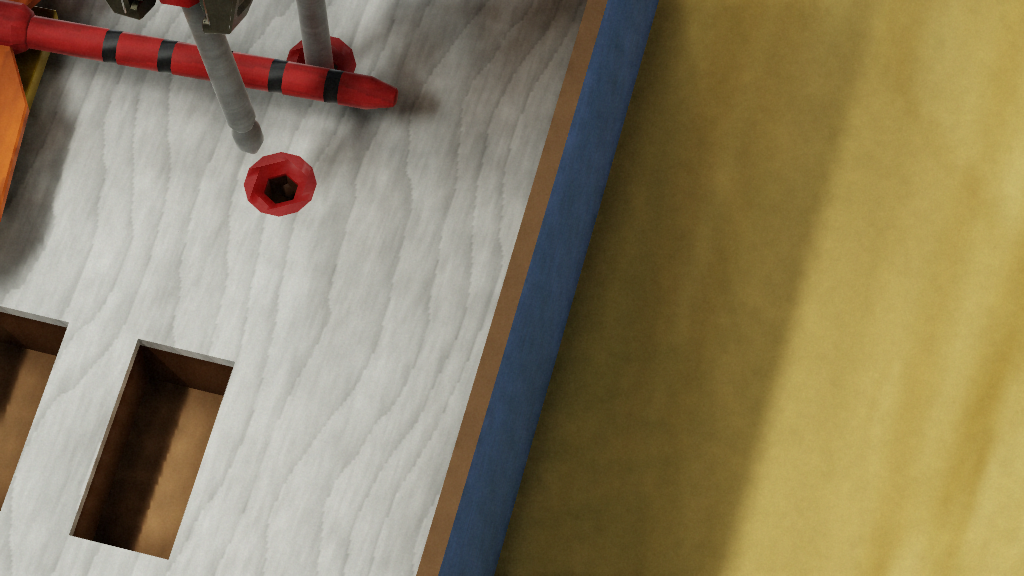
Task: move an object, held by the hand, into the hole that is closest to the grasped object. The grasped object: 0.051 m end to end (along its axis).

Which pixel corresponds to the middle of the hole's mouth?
[280, 184]

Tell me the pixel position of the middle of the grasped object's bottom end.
[253, 149]

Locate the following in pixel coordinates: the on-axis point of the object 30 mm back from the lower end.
[205, 25]

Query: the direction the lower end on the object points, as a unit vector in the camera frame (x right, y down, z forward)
[0.14, 0.50, 0.85]

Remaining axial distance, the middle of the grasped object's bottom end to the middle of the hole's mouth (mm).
11.9 mm

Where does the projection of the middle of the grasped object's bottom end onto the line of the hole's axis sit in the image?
[272, 143]

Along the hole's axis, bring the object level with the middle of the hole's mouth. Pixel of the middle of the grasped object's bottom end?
[261, 190]

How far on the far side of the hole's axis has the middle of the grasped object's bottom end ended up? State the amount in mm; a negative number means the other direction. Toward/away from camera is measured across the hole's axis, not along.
-0.5

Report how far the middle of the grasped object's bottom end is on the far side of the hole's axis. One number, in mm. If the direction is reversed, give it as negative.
-0.5

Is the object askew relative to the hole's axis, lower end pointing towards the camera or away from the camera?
towards

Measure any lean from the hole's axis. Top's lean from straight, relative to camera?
5° away from the camera.

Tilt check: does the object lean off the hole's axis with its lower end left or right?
right

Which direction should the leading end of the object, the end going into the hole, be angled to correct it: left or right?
left

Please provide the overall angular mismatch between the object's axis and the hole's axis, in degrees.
8°
